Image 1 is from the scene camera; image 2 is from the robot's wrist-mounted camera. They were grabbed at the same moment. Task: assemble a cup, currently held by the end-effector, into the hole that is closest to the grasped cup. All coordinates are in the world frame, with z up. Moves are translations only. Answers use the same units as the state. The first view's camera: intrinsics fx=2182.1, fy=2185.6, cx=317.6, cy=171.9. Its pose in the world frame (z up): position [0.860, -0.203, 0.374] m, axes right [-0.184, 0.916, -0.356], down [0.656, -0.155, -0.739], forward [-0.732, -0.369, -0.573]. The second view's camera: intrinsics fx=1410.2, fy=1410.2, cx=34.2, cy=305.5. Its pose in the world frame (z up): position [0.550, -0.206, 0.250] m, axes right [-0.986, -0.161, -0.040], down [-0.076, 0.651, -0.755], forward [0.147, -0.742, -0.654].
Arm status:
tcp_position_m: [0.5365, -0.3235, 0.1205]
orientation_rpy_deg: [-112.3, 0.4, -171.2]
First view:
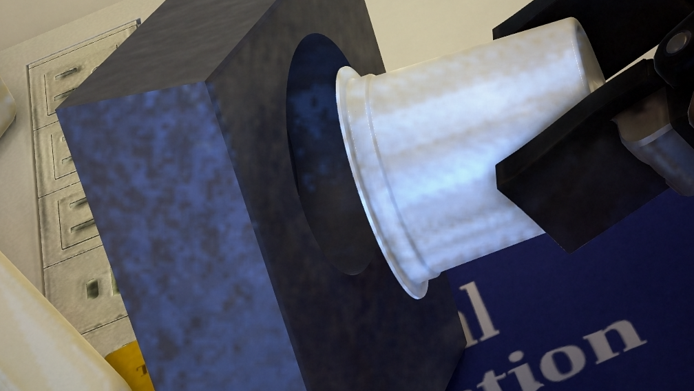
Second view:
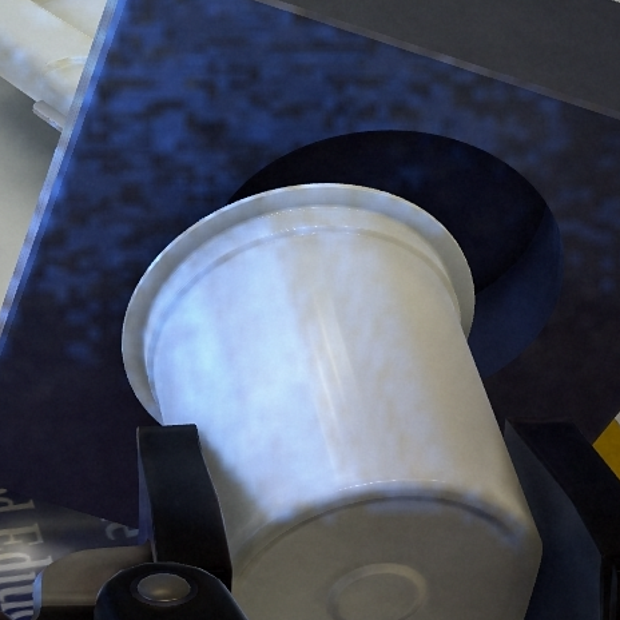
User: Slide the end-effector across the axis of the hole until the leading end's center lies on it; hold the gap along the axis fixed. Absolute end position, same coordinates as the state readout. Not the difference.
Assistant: [0.5254, -0.3235, 0.1210]
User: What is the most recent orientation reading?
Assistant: [-112.3, 0.4, -171.2]
